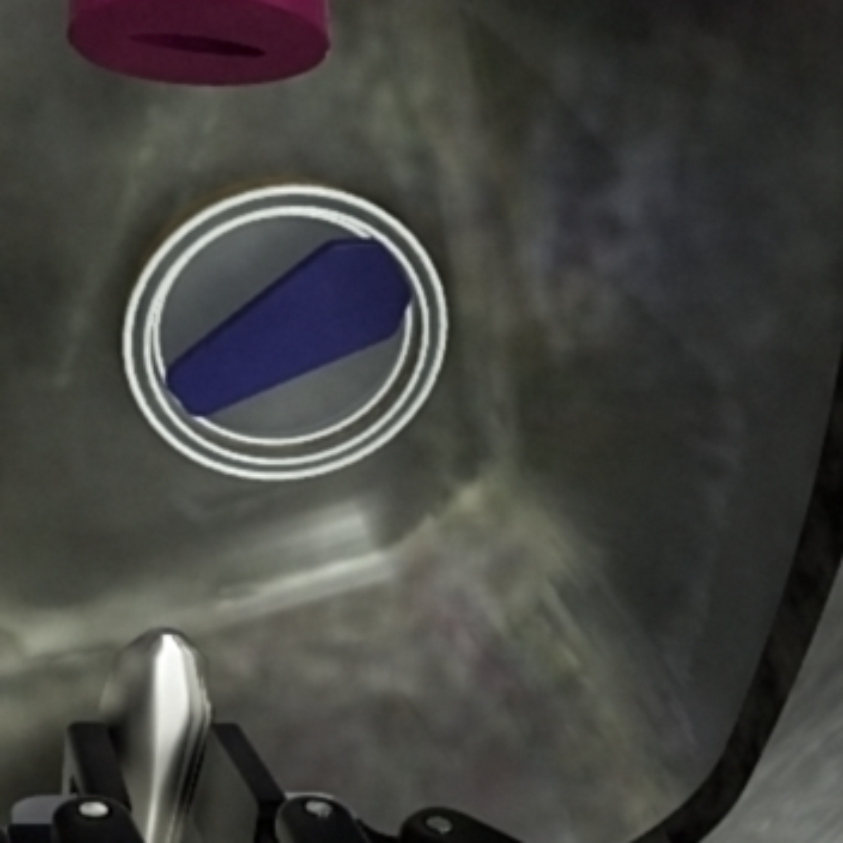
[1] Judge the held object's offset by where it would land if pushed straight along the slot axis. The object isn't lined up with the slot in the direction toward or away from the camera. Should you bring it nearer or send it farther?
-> Nearer
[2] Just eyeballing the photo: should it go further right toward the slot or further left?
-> It should go further right.
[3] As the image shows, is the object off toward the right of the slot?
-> No
